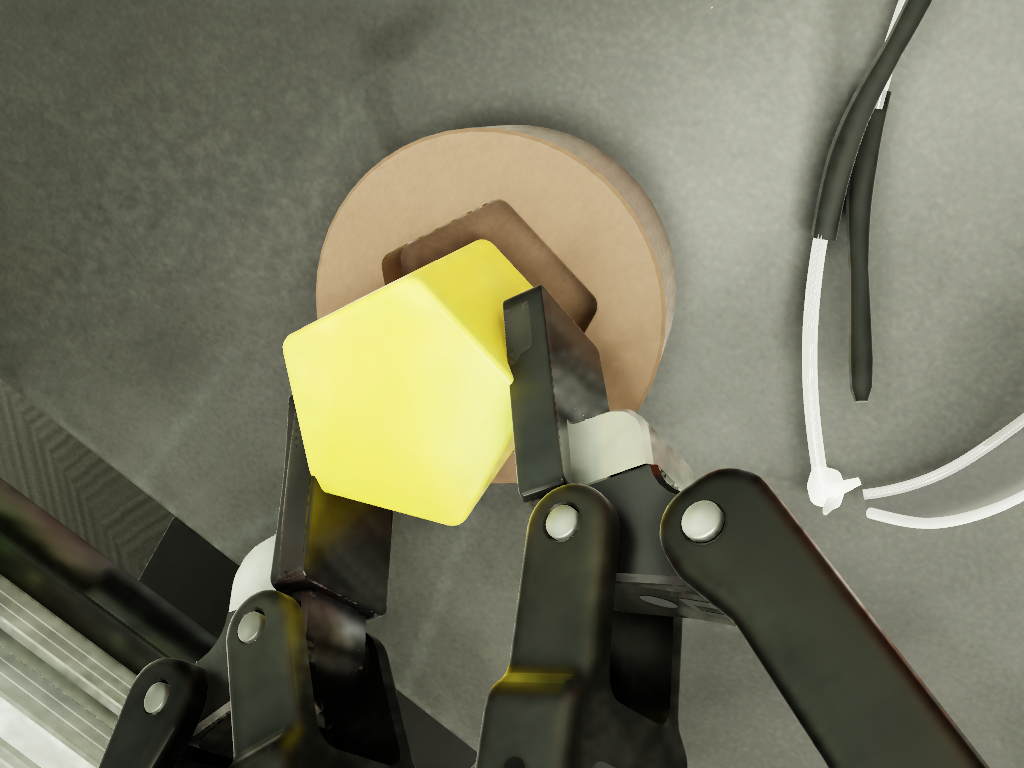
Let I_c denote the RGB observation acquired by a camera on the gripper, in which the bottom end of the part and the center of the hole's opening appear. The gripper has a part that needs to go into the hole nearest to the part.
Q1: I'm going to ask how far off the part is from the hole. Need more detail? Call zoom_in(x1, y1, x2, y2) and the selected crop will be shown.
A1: zoom_in(270, 160, 730, 620)
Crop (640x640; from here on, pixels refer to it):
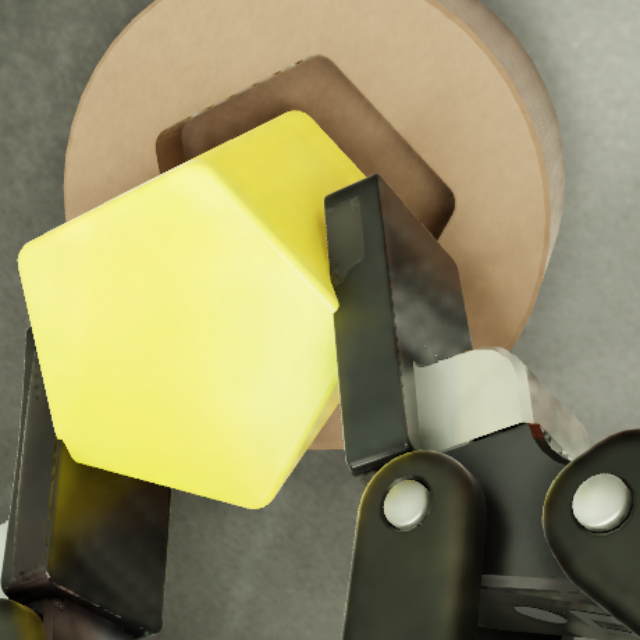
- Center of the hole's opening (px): [295, 217]
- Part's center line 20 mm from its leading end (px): [233, 298]
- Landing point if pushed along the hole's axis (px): [296, 242]
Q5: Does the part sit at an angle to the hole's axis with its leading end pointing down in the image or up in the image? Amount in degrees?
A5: Up, 1°
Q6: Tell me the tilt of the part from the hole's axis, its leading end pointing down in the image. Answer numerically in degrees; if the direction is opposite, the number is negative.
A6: -1
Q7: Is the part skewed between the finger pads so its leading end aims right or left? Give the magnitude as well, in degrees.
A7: Left, 2°
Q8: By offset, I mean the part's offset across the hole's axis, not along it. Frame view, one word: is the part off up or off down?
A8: down
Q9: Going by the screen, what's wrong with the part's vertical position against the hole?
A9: It's low
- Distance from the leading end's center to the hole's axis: 3.9 mm
